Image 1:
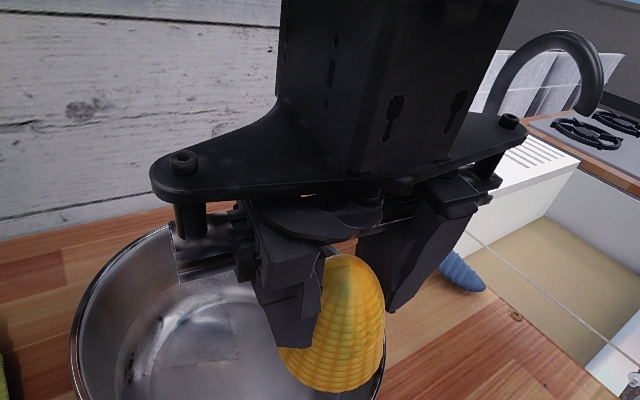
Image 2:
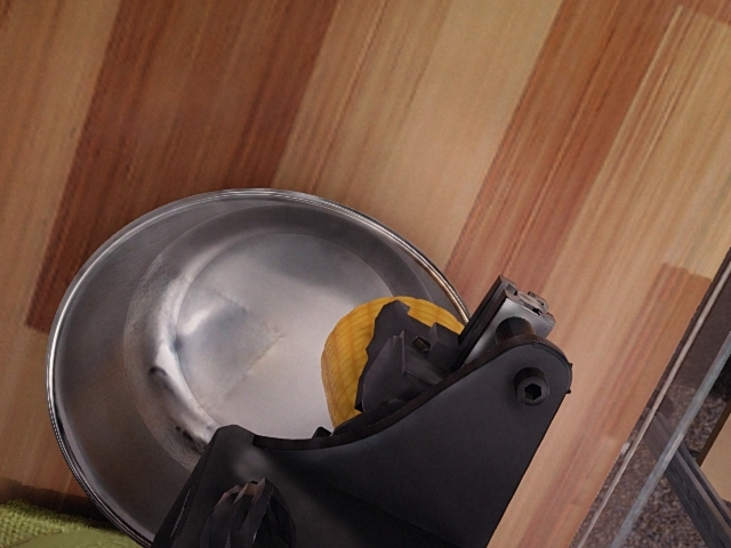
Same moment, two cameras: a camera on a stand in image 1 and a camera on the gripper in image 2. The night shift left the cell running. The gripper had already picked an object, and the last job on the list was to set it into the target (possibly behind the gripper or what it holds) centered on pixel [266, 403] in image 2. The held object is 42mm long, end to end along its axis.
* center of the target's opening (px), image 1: (241, 305)
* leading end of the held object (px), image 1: (330, 336)
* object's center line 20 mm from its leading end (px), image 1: (338, 306)
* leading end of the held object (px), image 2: (399, 369)
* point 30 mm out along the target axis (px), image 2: (244, 456)
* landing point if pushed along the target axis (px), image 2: (399, 367)
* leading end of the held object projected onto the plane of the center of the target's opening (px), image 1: (329, 339)

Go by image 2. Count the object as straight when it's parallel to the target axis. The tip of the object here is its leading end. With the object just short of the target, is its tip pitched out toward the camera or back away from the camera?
Out toward the camera

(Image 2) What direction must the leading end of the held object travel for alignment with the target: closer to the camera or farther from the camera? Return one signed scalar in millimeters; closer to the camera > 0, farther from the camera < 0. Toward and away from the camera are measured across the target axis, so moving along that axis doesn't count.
-18.6

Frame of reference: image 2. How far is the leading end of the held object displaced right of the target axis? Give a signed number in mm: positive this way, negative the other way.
31.7

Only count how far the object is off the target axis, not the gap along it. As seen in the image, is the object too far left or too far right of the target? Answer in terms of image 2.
Too far right

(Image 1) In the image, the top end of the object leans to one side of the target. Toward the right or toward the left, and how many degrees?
Toward the left, 2.4°

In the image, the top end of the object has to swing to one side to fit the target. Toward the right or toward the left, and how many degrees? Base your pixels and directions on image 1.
Toward the right, 2.4°
